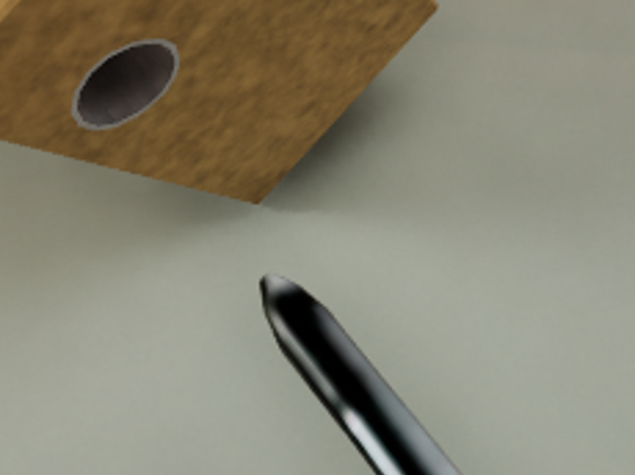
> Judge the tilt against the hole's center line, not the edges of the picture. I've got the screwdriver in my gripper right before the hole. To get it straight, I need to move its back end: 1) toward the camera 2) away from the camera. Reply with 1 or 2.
2

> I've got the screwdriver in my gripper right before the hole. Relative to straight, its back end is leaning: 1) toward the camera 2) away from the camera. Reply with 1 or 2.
1

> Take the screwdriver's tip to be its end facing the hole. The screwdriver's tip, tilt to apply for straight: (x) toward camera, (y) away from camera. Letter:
x

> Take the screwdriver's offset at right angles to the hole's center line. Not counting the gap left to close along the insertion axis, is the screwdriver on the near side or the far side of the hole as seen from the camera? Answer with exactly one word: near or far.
far

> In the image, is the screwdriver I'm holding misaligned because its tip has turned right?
Yes
